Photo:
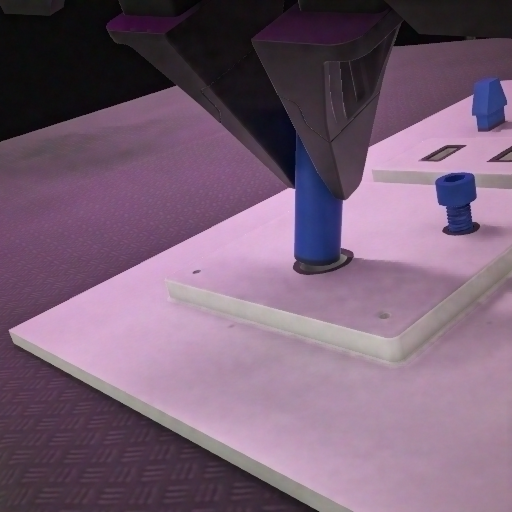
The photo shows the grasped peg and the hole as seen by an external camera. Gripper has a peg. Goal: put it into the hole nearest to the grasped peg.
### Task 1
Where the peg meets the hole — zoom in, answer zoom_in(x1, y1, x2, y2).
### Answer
zoom_in(210, 150, 390, 330)
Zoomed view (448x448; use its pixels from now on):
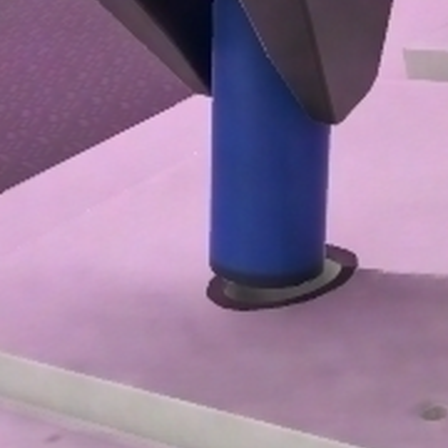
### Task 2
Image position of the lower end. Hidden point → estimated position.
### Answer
(266, 268)
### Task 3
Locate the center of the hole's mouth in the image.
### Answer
(281, 276)
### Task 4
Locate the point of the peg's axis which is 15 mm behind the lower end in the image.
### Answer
(269, 166)
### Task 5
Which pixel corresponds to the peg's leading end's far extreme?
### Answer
(262, 246)
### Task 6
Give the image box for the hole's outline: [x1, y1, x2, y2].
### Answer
[222, 250, 341, 302]
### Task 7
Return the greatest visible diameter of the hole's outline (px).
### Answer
121
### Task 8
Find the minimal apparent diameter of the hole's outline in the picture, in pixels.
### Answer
46
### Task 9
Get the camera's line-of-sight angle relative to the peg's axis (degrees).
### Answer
68
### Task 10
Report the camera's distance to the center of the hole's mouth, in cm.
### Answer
24.4 cm
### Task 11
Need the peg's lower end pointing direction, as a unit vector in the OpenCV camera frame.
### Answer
[0.01, 0.93, 0.37]
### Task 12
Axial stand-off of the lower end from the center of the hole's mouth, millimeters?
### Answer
2.8 mm
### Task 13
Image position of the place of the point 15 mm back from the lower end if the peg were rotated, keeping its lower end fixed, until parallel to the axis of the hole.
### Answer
(244, 168)
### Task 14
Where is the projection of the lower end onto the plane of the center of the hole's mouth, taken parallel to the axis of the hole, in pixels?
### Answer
(270, 285)
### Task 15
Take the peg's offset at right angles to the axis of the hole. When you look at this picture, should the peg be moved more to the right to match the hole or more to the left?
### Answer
right
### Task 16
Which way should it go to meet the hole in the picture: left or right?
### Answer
Right
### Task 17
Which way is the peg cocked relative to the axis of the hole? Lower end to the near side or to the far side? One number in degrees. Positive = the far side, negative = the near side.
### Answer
1
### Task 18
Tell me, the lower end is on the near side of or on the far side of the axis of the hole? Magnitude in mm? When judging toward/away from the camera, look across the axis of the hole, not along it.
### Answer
2.6 mm to the near side
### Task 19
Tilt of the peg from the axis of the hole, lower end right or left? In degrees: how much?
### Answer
13° left
